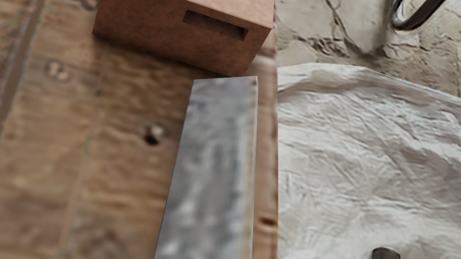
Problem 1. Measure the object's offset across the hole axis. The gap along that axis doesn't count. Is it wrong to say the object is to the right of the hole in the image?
No

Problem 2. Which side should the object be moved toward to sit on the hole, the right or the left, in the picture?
left

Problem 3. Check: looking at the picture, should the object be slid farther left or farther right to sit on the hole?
Farther left

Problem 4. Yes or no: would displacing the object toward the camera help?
Yes

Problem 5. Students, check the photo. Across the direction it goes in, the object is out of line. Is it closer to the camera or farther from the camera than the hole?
Farther

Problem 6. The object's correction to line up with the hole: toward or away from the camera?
Toward

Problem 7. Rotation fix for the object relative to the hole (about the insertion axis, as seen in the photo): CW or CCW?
CW

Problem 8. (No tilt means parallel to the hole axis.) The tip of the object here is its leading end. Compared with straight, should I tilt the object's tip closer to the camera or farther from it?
Closer to the camera.

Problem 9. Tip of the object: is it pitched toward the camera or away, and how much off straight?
Away, 10.4°
